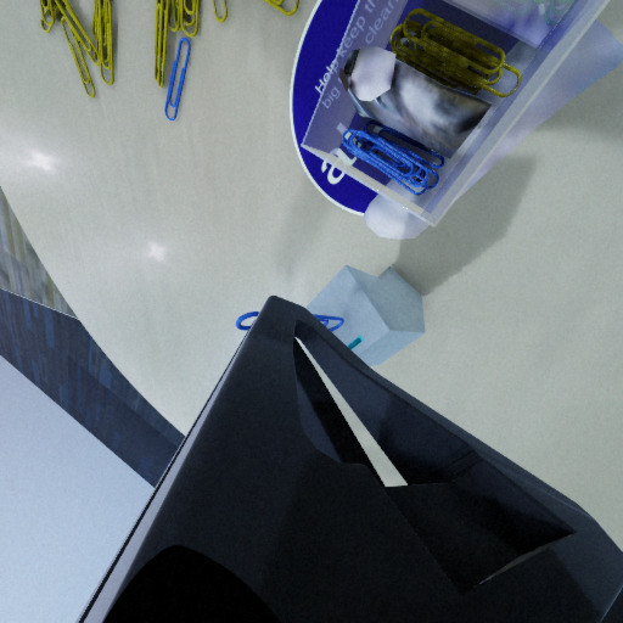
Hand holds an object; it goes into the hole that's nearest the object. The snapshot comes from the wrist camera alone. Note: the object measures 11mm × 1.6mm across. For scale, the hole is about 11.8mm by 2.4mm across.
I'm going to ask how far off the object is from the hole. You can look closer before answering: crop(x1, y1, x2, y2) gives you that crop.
crop(270, 260, 400, 390)
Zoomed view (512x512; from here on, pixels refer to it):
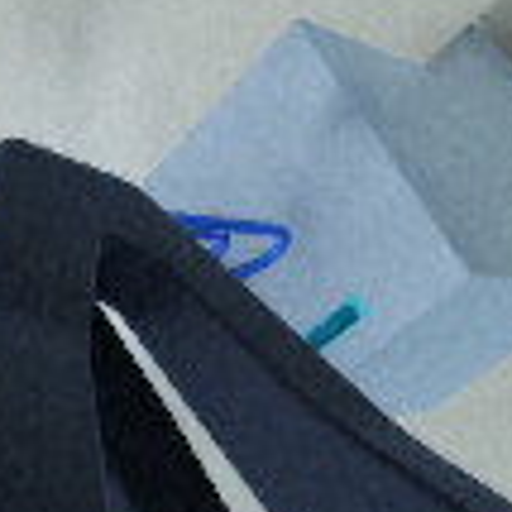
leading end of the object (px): (275, 255)
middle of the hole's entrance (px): (318, 338)
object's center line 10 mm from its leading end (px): (218, 252)
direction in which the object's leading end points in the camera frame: [0.68, 0.08, 0.73]
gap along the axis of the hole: 2.6 mm
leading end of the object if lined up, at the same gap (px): (305, 338)
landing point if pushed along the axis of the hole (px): (288, 257)

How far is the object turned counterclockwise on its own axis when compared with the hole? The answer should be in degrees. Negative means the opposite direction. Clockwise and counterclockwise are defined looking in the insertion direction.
-3

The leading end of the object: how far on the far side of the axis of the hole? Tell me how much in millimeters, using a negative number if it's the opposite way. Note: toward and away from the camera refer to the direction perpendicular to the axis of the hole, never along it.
4.3

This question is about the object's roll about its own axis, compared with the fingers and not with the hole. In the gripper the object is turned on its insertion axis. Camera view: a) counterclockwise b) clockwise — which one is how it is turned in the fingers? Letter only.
b

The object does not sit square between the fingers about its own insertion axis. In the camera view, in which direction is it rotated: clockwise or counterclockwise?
Clockwise
